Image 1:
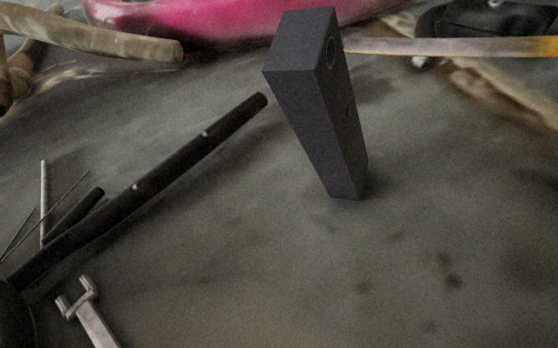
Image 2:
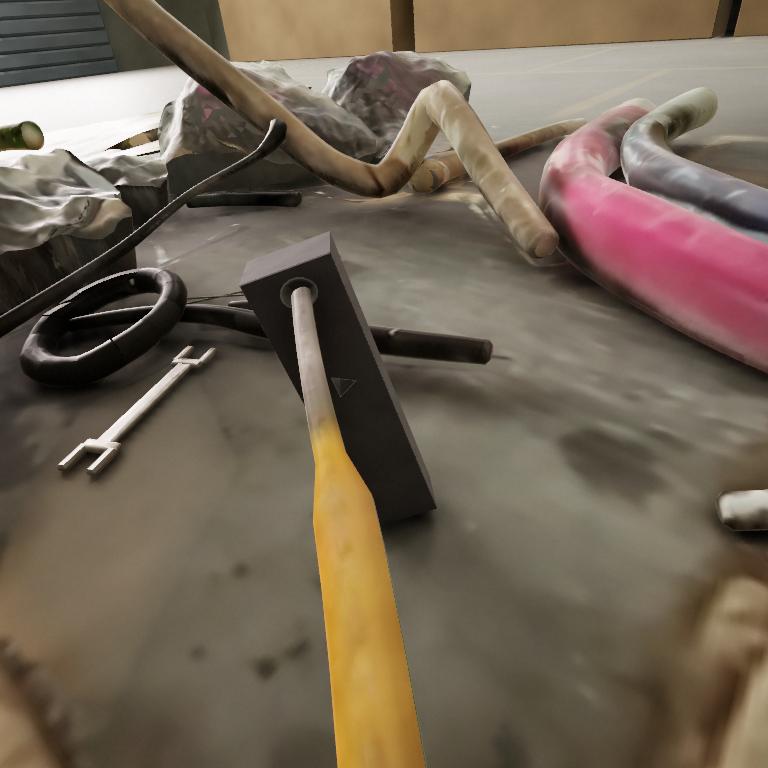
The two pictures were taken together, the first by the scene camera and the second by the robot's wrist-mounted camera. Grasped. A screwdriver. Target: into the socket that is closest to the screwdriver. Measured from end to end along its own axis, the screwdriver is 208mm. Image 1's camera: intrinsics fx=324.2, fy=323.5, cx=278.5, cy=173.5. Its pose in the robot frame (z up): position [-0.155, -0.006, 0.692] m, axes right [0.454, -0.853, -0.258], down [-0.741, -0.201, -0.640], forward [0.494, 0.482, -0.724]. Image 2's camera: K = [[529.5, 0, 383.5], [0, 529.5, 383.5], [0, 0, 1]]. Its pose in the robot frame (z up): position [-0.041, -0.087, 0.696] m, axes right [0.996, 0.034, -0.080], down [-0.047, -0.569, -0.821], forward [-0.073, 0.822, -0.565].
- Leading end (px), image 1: (343, 44)
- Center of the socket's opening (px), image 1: (330, 52)
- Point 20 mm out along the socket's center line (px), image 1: (401, 49)
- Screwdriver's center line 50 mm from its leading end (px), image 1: (538, 52)
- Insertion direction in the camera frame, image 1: [-0.90, -0.11, 0.42]
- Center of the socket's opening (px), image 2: (299, 293)
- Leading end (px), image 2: (300, 292)
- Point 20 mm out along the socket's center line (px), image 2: (295, 331)
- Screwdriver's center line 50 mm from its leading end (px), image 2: (324, 445)
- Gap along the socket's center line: 4 mm
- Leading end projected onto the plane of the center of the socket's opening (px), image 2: (301, 286)
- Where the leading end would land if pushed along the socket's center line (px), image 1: (330, 45)

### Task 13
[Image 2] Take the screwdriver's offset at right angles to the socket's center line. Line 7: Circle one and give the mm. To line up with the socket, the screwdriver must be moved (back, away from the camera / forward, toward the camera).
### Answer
Back, away from the camera, 2 mm

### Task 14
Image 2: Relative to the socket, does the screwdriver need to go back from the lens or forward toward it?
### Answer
Back from the lens, 2 mm.

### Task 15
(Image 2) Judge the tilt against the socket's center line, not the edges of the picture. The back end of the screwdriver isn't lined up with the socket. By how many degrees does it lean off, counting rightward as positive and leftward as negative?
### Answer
+8°

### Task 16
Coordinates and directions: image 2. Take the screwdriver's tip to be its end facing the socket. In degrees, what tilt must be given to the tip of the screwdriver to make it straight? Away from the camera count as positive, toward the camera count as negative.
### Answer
+8°

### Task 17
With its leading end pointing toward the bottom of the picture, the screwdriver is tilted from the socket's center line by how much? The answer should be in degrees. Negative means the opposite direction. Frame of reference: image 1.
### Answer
-5

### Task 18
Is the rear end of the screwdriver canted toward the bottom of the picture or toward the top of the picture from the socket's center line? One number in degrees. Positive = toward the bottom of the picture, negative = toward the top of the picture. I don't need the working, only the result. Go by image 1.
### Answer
5
